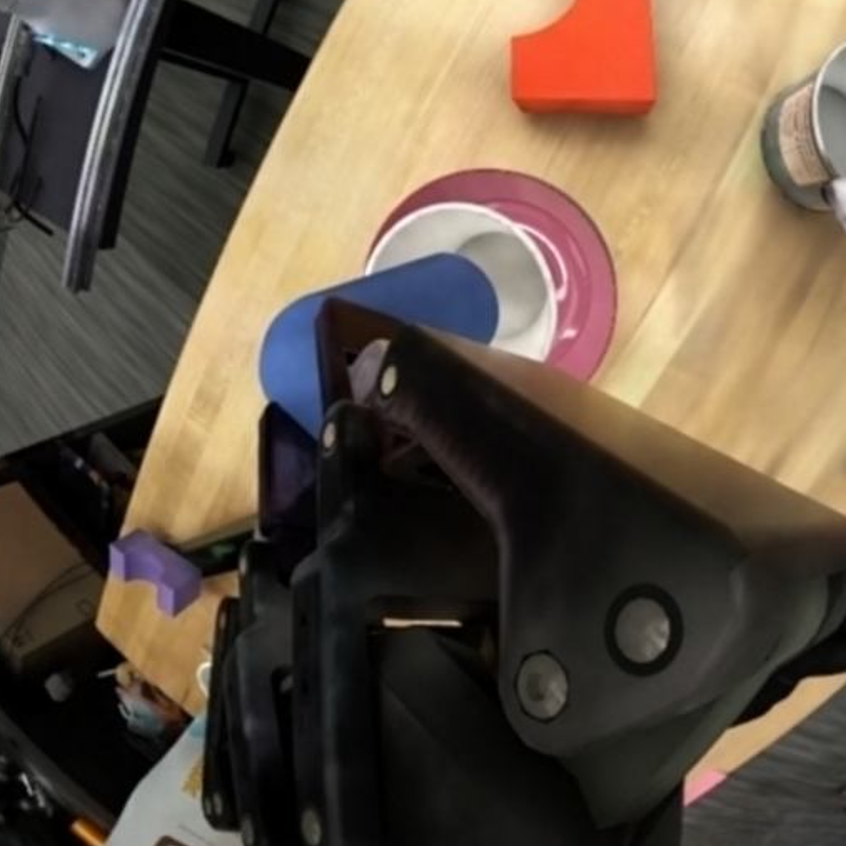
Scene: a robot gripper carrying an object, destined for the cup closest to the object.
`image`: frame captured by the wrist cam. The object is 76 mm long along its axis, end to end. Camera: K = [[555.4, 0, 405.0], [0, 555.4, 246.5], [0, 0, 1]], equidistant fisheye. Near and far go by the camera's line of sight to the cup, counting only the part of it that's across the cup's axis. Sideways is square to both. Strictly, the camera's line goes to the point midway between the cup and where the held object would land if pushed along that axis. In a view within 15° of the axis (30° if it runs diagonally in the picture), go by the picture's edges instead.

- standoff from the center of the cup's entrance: 12 mm
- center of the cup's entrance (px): (453, 312)
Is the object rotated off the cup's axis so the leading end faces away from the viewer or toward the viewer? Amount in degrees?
toward, 8°
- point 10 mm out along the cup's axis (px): (446, 316)
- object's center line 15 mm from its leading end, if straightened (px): (434, 314)
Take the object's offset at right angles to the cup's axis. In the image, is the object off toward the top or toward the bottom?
Top
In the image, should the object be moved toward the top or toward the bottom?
Bottom
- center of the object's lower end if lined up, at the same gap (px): (445, 317)
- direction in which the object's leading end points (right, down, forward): [0.45, -0.11, 0.88]
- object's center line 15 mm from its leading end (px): (429, 317)
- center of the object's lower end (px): (446, 308)
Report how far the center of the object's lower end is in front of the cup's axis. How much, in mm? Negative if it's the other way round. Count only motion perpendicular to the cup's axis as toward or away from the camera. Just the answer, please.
2
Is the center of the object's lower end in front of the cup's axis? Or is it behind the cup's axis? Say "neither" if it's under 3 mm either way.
neither
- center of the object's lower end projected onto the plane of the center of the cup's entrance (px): (455, 303)
